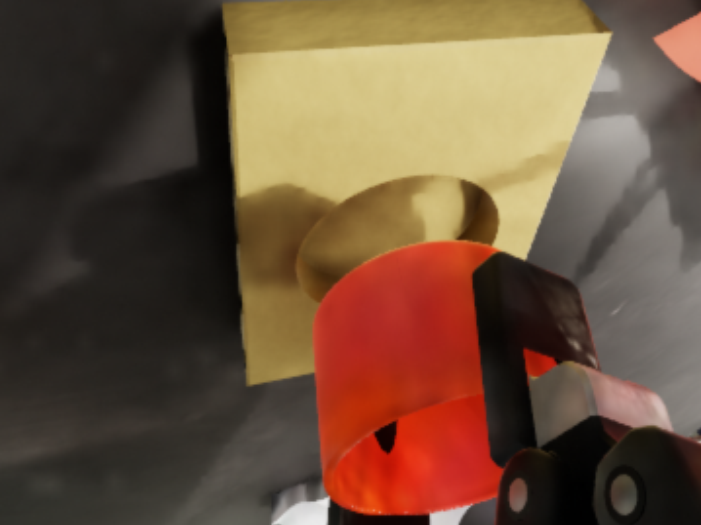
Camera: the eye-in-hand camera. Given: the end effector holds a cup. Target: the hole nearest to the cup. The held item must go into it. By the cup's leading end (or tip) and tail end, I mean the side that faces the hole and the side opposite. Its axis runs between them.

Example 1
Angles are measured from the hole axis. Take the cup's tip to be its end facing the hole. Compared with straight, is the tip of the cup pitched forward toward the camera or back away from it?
The tip is pitched back away from the camera.

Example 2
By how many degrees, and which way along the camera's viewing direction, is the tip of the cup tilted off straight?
1.9° away from the camera

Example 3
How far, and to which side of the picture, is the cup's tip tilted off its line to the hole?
4.2° to the right
